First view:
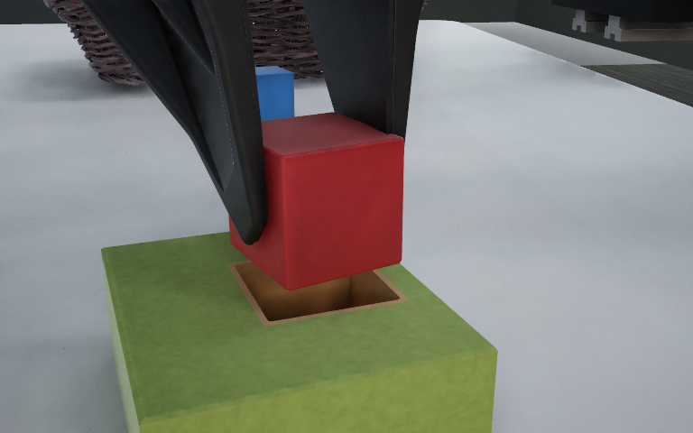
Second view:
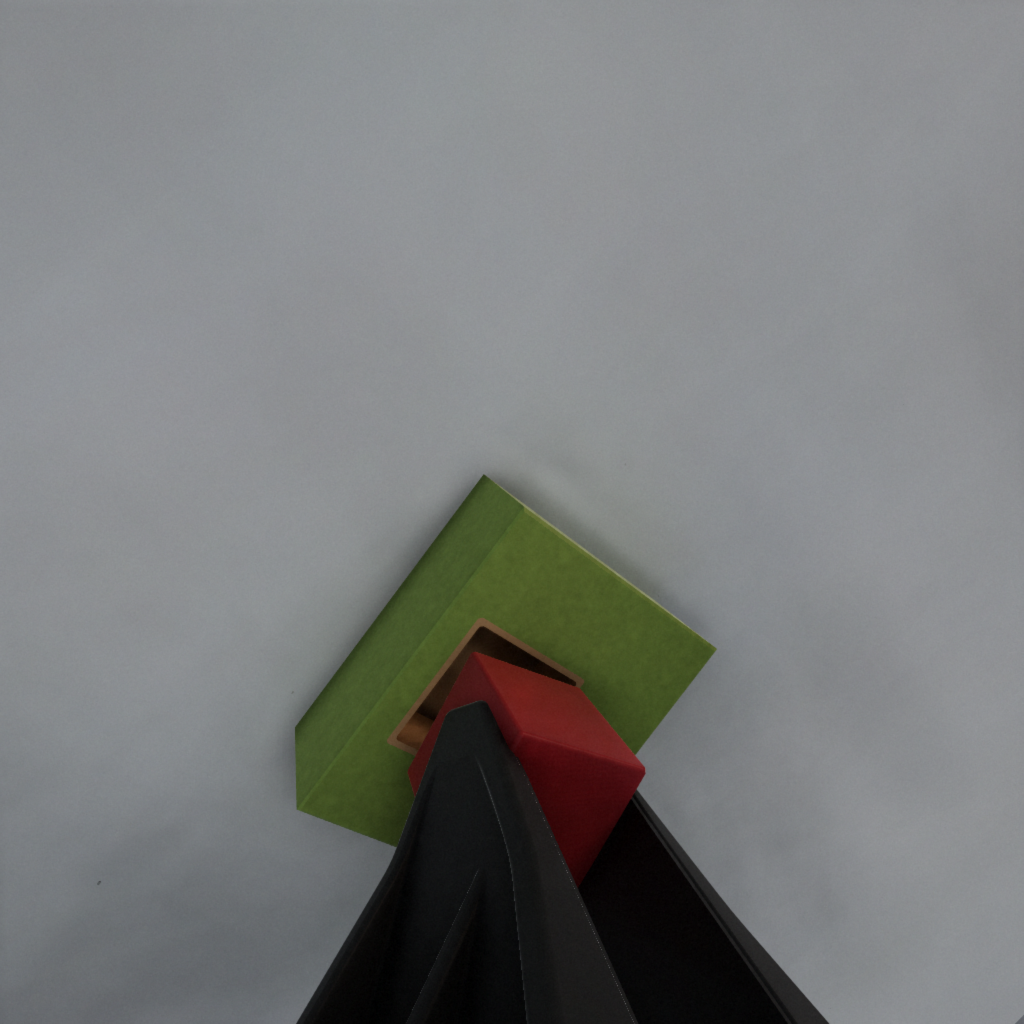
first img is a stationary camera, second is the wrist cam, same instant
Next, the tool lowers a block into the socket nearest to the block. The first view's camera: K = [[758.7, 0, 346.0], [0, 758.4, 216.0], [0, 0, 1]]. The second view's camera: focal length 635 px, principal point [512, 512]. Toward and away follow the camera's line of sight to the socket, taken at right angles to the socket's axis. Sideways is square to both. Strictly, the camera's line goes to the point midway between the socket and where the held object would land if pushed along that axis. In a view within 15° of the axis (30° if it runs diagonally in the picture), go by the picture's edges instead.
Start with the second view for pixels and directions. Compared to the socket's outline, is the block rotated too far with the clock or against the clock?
against
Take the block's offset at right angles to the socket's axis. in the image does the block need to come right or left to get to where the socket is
right
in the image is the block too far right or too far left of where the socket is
too far left
